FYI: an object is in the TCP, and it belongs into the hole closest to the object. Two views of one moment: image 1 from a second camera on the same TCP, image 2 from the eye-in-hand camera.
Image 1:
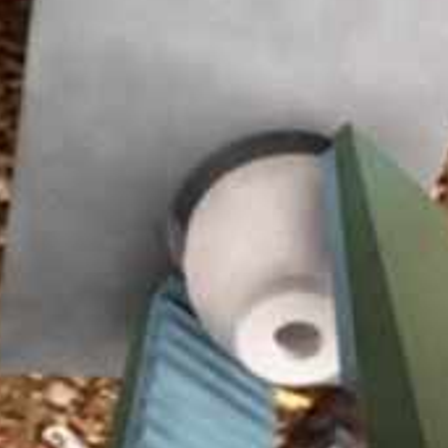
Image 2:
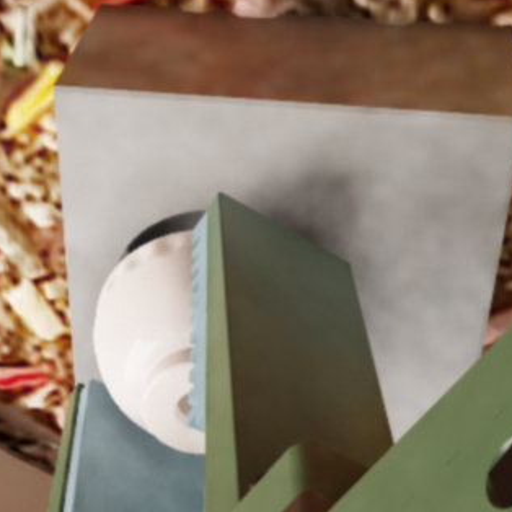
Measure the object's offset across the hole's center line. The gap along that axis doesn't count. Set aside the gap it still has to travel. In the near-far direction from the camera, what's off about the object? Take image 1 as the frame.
It's too far from the camera.
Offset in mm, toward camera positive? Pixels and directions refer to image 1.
-1 mm
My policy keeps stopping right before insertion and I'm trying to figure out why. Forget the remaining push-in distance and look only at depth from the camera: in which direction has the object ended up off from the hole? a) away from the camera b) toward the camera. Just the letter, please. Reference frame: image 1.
a
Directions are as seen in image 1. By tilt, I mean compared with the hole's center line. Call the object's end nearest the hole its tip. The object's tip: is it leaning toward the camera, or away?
away
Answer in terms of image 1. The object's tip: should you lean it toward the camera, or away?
toward
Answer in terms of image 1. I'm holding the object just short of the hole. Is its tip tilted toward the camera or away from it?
Away from the camera.
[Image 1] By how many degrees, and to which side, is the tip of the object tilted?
7° to the right
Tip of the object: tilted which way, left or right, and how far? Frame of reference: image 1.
7° to the right
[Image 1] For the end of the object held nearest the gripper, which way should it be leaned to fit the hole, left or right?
right
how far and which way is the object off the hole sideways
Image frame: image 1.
2 mm right
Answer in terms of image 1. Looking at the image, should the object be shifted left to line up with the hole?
Yes
